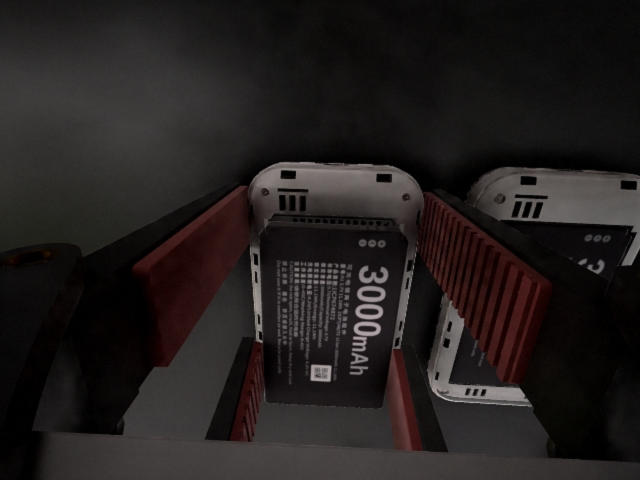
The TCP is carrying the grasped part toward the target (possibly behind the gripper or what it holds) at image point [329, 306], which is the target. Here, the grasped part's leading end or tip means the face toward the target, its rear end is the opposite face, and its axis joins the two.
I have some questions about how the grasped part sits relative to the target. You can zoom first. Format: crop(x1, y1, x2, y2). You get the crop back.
crop(130, 180, 420, 470)
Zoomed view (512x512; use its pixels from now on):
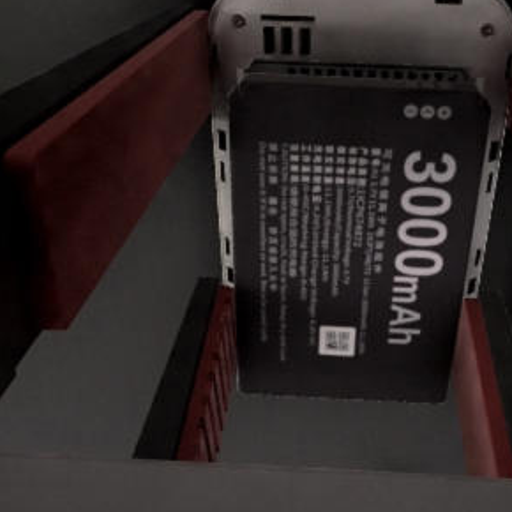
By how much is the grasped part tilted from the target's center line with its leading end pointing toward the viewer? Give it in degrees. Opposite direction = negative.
-2
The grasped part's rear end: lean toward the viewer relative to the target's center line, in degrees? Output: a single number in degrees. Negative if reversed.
2
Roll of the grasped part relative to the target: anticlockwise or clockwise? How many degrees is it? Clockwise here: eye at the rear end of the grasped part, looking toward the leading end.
Clockwise, 1°
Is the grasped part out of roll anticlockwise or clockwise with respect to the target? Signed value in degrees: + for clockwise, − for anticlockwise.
1
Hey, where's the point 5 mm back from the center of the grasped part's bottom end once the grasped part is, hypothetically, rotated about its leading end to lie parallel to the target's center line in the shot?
(349,259)
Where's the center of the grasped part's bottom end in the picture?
(350,244)
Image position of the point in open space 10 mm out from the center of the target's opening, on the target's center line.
(352,251)
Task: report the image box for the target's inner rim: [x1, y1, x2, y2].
[234, 54, 487, 355]
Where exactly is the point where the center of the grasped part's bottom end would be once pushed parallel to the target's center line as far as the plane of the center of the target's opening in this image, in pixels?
(350,223)
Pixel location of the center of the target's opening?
(352,223)
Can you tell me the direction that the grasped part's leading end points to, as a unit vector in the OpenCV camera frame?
[0.03, -0.37, 0.93]
